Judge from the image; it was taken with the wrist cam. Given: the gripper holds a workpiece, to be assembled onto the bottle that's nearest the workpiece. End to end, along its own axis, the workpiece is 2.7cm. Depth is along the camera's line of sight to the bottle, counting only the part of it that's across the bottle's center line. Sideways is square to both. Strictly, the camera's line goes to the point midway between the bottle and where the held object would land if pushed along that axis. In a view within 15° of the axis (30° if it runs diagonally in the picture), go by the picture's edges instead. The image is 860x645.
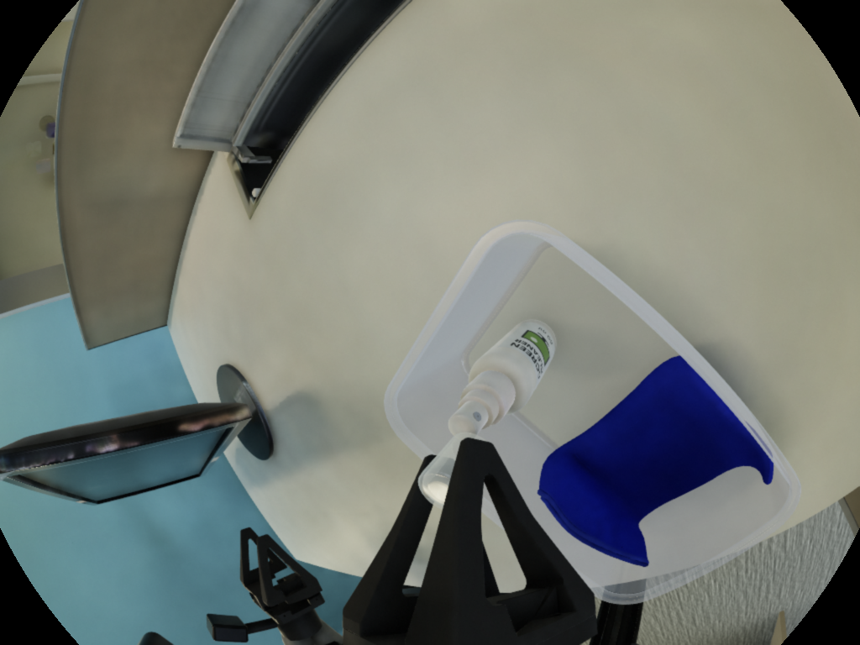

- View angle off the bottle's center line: 41.7°
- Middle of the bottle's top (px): x=461, y=428
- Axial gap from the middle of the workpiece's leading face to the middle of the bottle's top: 2.4 mm
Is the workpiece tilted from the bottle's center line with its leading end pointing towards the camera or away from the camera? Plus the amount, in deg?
3.6° towards
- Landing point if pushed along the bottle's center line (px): x=475, y=449
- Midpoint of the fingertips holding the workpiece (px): x=457, y=449
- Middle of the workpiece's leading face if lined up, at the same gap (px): x=458, y=431
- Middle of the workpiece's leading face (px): x=473, y=452
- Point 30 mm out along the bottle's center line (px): x=424, y=469
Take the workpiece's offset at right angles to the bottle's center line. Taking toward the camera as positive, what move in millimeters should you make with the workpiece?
4.2 mm
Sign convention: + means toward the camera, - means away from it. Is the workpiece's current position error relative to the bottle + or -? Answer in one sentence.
The error is -.
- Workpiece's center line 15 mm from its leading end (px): x=456, y=474
